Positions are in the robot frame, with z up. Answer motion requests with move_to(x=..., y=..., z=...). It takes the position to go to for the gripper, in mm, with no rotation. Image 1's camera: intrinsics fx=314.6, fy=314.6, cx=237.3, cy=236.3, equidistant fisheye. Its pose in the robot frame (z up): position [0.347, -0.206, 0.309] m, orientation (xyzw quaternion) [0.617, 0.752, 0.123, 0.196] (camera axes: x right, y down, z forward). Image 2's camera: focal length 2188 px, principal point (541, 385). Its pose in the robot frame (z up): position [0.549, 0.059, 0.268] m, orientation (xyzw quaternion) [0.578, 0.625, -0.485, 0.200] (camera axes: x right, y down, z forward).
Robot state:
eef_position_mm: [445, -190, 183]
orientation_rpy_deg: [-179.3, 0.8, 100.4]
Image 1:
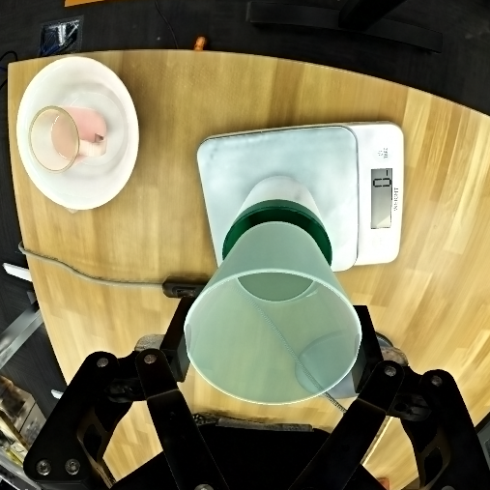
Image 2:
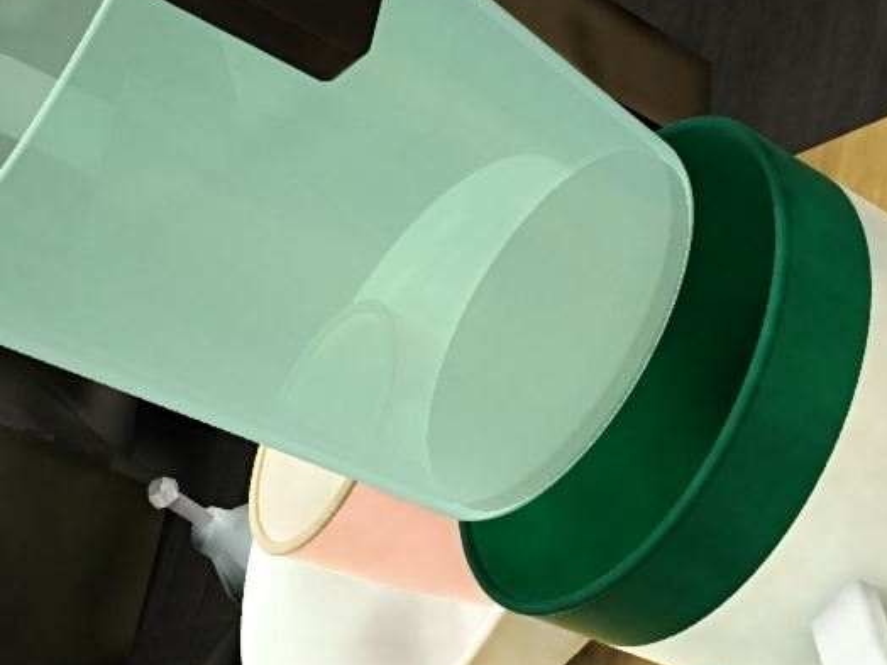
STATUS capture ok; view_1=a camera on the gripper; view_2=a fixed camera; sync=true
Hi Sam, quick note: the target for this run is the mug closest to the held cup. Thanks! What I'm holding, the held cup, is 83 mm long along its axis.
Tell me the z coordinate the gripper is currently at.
183
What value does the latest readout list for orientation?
[-179.3, 0.8, 100.4]
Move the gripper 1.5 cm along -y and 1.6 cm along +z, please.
move_to(x=445, y=-205, z=199)
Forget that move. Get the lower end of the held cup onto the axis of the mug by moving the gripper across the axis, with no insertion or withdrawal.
move_to(x=446, y=-189, z=183)
